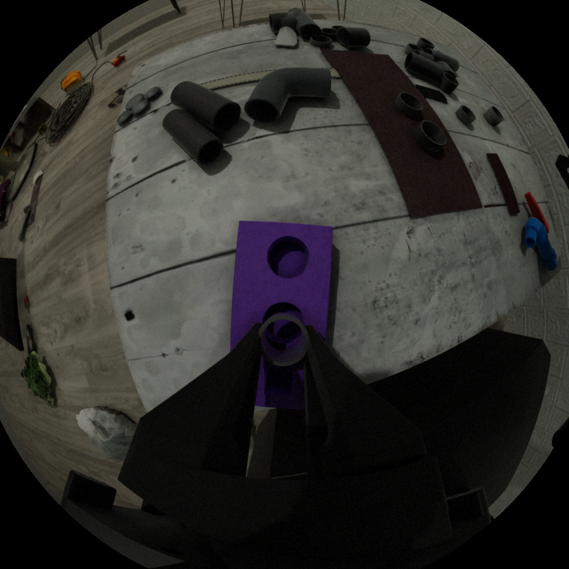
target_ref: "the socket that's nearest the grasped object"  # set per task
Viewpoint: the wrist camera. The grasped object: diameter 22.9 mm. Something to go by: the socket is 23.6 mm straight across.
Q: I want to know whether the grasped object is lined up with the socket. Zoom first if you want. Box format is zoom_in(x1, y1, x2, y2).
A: zoom_in(220, 300, 320, 400)
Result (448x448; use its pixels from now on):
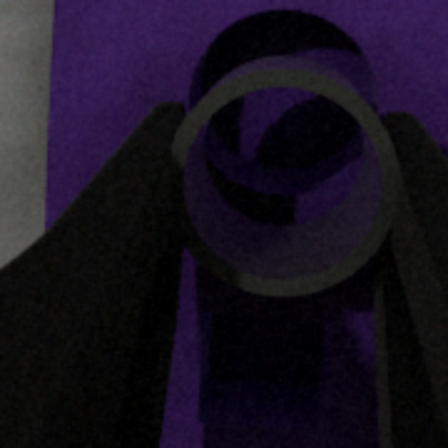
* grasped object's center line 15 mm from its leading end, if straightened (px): (280, 178)

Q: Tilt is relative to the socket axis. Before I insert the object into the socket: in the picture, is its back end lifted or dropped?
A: Lifted

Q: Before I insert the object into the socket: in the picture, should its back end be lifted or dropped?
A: Dropped
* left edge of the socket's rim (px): (188, 103)
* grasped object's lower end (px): (283, 149)
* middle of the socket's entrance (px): (283, 103)

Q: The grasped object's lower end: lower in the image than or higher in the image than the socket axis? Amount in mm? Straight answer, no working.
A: 5.1 mm lower
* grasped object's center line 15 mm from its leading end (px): (282, 169)
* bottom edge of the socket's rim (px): (283, 195)
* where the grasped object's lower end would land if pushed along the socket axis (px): (284, 143)
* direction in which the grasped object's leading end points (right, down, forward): [0.00, 0.08, 1.00]
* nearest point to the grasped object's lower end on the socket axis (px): (282, 108)
